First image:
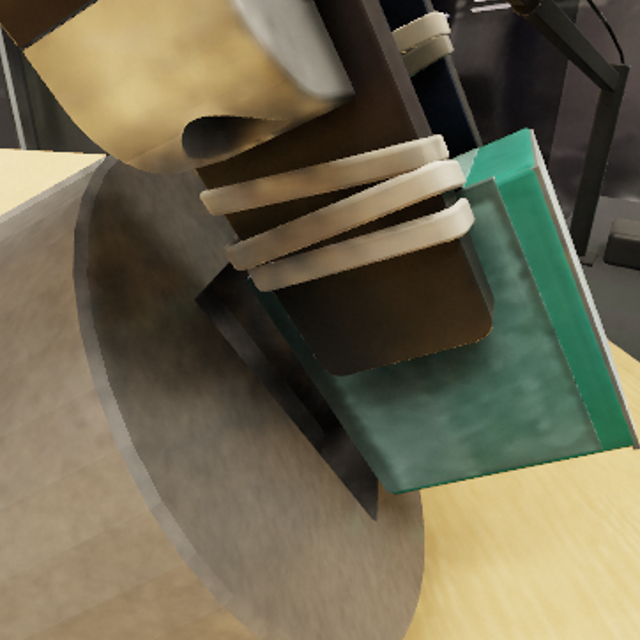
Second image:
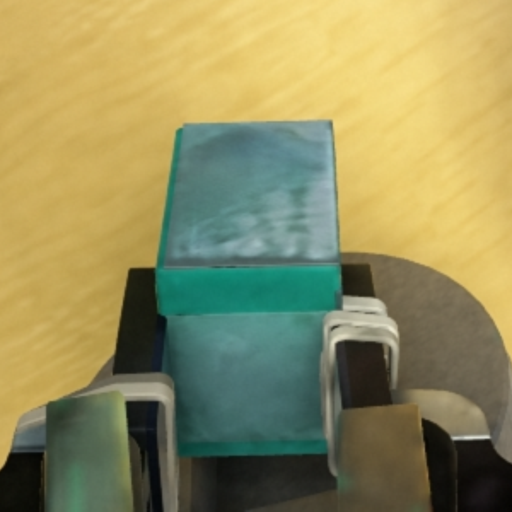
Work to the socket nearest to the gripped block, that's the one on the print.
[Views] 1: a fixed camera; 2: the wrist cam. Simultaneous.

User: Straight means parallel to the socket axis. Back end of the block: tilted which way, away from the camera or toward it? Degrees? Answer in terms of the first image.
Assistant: Toward the camera, 13°
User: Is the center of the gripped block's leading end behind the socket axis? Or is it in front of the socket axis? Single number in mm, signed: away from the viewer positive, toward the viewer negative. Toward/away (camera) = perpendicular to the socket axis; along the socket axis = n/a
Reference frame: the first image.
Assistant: -0.1
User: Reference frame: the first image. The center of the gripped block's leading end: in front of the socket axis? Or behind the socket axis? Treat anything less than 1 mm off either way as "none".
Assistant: none
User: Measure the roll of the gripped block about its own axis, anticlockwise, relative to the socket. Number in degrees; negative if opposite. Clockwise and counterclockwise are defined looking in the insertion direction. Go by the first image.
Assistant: -2
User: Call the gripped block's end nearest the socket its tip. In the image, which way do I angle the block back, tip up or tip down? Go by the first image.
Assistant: Tip down
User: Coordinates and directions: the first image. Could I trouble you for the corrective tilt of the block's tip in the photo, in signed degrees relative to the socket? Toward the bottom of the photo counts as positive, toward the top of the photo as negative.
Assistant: +8°
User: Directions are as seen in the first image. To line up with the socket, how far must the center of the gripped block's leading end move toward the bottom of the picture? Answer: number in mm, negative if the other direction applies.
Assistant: -0.2
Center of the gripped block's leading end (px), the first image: (355, 348)
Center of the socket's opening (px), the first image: (313, 368)
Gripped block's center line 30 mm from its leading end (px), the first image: (533, 290)
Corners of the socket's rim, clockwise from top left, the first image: (257, 230), (379, 406), (377, 525), (194, 299)
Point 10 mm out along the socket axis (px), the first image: (366, 341)
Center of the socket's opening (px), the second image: (275, 405)
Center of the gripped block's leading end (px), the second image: (262, 373)
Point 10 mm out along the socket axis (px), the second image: (257, 364)
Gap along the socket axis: 7.7 mm
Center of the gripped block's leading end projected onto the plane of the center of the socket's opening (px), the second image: (276, 404)
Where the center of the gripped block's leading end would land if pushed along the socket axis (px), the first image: (313, 369)
